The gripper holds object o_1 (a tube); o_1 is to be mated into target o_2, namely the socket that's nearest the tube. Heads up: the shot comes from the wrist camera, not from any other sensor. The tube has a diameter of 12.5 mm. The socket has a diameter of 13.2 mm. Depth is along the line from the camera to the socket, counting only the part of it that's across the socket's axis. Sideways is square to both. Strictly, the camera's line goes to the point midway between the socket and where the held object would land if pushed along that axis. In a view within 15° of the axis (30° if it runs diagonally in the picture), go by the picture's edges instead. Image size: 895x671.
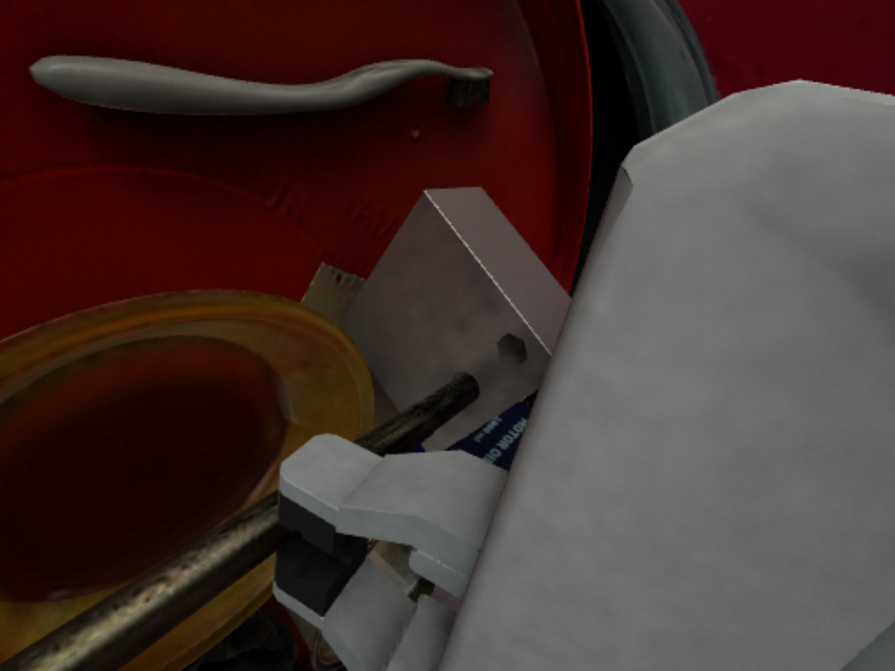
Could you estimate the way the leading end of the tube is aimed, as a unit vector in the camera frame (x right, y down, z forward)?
[0.63, -0.32, 0.71]

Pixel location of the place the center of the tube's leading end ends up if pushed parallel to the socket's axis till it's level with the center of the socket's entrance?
(472, 384)

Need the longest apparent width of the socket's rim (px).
33 px

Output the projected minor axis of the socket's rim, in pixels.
23 px

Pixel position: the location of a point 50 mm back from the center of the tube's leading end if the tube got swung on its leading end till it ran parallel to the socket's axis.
(371, 452)

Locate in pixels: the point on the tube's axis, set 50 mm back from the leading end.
(370, 454)

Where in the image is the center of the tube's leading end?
(468, 387)

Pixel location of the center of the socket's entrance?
(465, 386)

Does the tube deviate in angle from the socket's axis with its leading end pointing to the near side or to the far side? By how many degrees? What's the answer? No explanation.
near side, 1°

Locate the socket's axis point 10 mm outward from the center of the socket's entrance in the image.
(450, 396)

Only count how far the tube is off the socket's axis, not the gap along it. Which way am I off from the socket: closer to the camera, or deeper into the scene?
Closer to the camera.

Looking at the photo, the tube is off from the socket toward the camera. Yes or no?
Yes

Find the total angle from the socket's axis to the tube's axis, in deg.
1°
